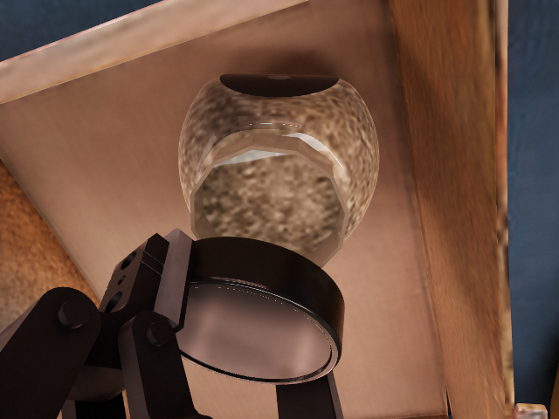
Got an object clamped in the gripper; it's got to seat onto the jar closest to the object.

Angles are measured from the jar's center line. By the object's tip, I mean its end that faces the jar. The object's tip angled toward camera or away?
toward
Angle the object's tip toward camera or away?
away
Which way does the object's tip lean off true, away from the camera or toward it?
Toward
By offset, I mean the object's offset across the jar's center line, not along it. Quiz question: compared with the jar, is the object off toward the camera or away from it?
Away from it
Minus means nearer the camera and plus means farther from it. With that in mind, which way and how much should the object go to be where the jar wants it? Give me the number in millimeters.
-22.4 mm
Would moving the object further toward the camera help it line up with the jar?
Yes
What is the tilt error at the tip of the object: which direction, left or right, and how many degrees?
Right, 3°
